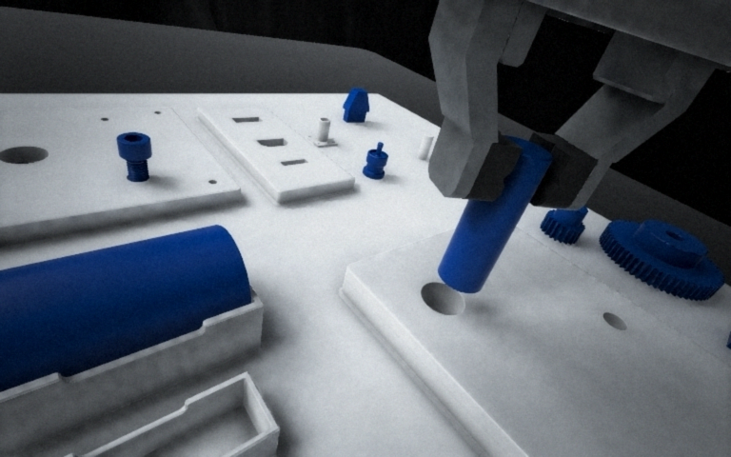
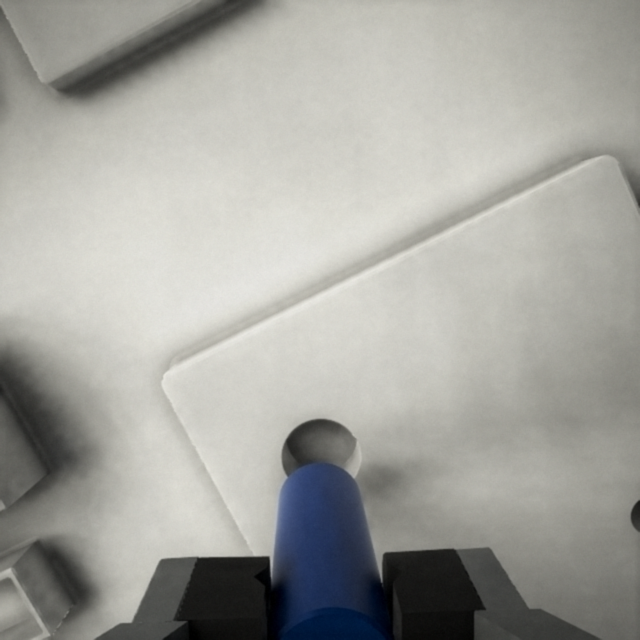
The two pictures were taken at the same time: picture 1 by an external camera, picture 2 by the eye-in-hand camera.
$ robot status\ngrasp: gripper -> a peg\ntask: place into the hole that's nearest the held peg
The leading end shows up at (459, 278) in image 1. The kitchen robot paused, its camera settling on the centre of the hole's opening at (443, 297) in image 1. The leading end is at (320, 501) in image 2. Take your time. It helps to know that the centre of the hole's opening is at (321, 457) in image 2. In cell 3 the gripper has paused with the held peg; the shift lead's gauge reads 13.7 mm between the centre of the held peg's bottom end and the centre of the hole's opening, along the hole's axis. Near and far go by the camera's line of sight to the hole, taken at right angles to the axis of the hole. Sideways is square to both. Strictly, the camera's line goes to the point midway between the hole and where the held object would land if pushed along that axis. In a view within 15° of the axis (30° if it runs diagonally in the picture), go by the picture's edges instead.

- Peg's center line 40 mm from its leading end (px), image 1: (510, 175)
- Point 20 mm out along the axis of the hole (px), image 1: (461, 256)
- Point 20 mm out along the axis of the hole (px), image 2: (320, 496)
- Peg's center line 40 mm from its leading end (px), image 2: (328, 627)
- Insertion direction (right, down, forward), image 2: [0.01, -0.14, 0.99]
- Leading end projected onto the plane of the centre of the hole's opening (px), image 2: (320, 474)
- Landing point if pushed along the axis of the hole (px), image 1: (446, 305)
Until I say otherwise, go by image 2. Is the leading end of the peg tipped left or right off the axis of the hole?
Left
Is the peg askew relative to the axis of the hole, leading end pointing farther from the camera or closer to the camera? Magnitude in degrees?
Farther, 1°
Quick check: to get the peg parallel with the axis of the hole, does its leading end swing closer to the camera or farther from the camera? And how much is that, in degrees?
Closer, 1°
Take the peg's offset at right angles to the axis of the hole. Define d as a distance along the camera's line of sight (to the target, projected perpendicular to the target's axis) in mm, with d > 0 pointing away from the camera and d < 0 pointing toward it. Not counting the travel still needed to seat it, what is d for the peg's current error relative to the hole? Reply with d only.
3.9
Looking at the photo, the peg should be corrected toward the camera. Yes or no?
Yes
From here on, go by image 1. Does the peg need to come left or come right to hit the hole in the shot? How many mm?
Left, 2.3 mm
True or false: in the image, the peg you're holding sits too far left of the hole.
False
